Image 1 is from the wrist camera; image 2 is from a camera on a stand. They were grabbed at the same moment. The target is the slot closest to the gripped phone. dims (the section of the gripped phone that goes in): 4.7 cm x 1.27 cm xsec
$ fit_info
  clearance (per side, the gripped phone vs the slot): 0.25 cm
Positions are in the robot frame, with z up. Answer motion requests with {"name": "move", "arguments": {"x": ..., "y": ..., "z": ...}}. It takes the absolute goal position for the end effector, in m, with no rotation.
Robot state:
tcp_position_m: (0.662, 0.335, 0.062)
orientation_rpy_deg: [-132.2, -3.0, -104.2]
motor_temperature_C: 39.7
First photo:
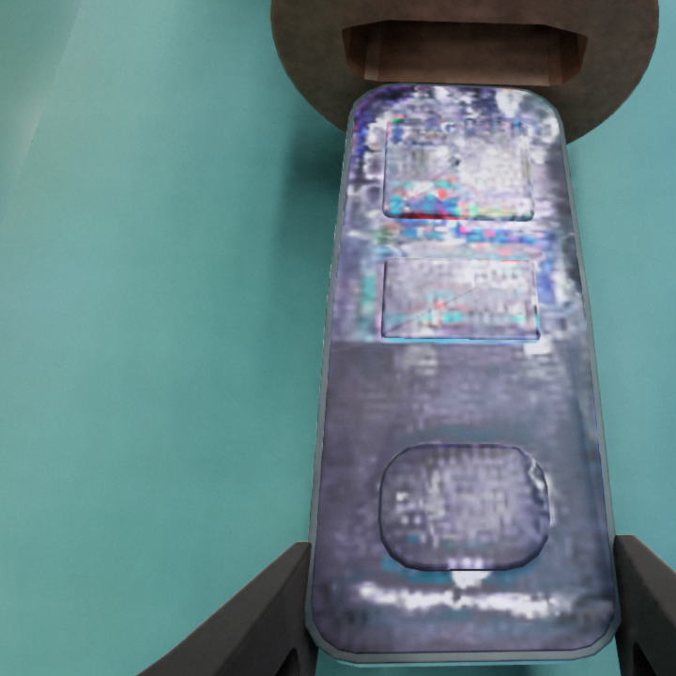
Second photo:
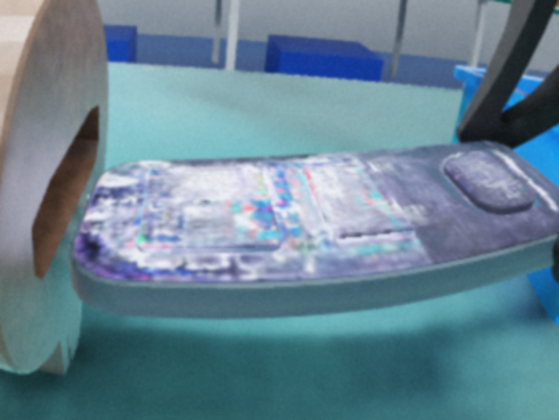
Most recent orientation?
[-132.2, -3.0, -104.2]

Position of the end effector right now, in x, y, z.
(0.662, 0.335, 0.062)
